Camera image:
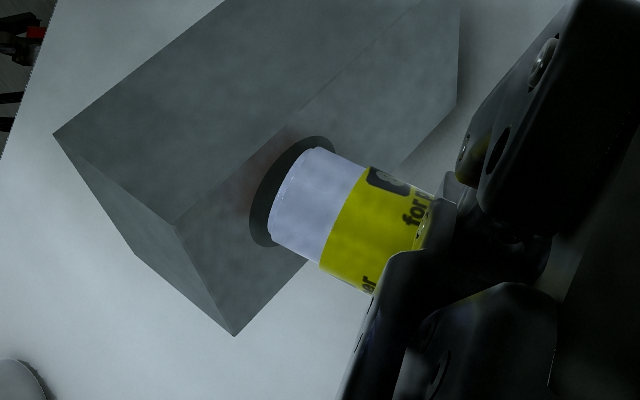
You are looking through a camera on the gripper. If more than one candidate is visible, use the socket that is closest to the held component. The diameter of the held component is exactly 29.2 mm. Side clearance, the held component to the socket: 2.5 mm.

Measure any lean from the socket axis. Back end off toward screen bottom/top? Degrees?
Toward screen top, 6°

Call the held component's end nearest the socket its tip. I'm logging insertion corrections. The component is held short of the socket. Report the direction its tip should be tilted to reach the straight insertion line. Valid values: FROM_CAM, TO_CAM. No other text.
FROM_CAM

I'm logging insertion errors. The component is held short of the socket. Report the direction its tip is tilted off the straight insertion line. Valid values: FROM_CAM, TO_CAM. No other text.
TO_CAM

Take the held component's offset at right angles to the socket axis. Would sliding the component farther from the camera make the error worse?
No

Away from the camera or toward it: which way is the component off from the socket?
toward

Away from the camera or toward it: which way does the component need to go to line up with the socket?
away
